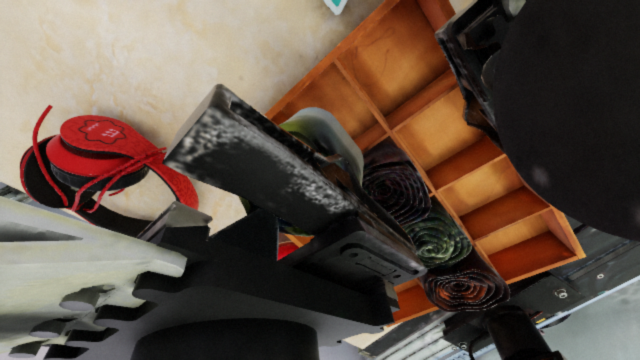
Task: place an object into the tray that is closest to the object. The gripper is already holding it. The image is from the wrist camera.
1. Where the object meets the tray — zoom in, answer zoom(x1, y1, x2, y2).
zoom(200, 10, 480, 290)
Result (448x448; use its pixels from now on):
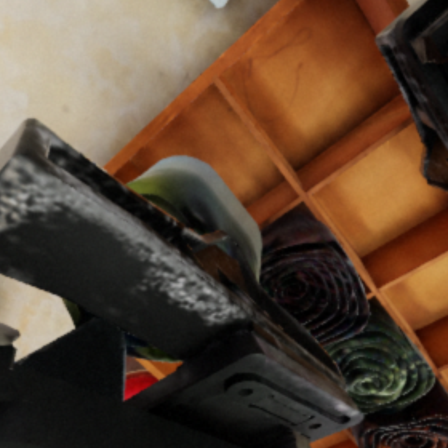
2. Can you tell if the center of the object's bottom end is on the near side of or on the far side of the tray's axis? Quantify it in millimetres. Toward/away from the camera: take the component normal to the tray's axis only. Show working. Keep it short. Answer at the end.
Leading end at (180, 237), tray at (204, 186)
Gap along the axis ≈ 31.6 mm
Pushed straight in, it lands at (186, 217)
Its miss has a component of 35.1 px to the far side
Scale that way ≈ 1.55 px/mm
Offset = 35.1 / 1.55 = 22.6 mm
=> far side, 22.6 mm
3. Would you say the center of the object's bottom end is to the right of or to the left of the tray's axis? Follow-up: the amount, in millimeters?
left, 4.8 mm
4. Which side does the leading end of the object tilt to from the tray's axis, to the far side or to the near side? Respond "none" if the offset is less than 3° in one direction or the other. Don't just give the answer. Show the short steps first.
If it were straight, the object would be seen about 25° from end-on
It's seen about 25° from end-on
Its tail end leans 25 - 25 = 0°
=> none
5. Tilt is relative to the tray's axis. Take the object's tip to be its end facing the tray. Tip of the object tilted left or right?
Right
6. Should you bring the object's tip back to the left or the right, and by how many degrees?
The left, 4°
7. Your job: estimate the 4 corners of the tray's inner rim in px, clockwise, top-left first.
(110, 176), (212, 80), (300, 196), (197, 269)
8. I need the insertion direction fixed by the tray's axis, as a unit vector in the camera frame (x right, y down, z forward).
[0.10, -0.48, 0.87]
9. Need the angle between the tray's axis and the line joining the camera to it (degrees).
17°
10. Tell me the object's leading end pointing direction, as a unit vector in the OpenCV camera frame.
[0.18, -0.45, 0.88]
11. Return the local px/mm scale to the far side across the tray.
1.6
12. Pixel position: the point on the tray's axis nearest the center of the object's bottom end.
(199, 203)
